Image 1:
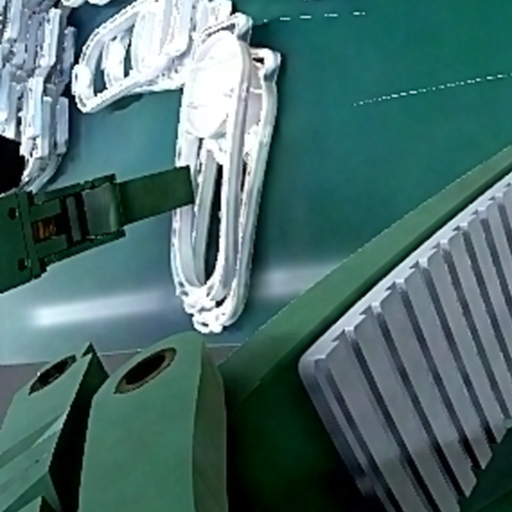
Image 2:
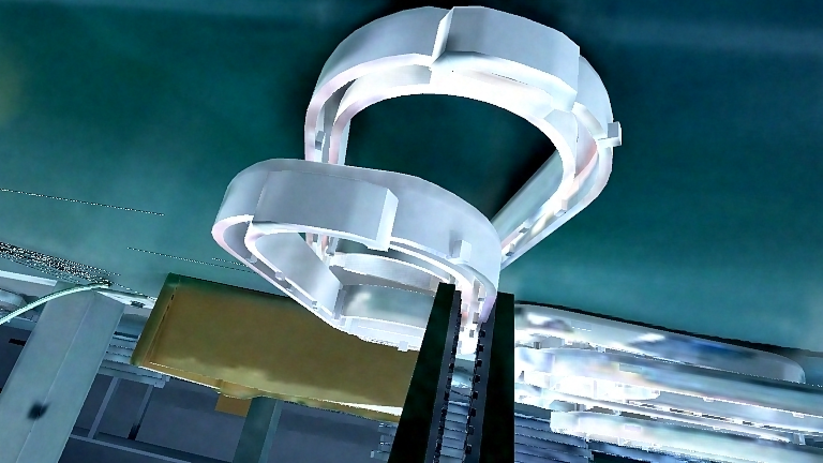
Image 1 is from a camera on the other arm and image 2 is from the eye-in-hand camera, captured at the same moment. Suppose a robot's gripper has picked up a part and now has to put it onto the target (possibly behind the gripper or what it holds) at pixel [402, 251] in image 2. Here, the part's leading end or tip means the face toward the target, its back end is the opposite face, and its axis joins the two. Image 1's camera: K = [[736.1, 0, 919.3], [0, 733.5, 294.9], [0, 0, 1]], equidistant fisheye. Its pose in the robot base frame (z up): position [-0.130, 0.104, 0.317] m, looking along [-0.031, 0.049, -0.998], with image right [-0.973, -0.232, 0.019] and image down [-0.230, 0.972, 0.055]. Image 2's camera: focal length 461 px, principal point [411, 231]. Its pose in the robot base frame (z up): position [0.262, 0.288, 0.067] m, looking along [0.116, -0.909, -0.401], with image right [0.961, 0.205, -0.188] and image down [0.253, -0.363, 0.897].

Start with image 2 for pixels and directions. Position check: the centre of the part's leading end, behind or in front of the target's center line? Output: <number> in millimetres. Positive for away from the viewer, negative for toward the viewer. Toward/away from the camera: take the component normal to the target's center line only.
11.2
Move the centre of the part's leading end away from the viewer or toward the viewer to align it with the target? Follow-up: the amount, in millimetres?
Toward, 11.2 mm
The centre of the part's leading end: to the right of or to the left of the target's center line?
Left
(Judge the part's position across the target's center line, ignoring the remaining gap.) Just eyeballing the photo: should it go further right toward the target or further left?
It should go further right.
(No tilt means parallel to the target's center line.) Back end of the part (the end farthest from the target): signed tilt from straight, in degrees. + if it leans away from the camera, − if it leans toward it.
3.6°
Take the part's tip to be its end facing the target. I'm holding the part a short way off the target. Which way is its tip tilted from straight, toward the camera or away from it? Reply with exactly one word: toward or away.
toward
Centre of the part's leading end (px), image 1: [217, 165]
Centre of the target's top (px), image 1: [220, 185]
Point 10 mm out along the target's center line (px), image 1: [208, 184]
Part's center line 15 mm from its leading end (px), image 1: [199, 162]
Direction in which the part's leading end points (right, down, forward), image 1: [-0.02, 0.01, 1.00]
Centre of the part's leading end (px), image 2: [394, 276]
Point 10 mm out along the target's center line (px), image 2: [396, 280]
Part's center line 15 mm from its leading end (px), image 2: [385, 320]
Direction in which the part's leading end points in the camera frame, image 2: [0.19, -0.92, 0.34]
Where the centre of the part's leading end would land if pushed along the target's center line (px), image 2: [397, 262]
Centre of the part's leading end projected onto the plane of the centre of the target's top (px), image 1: [223, 166]
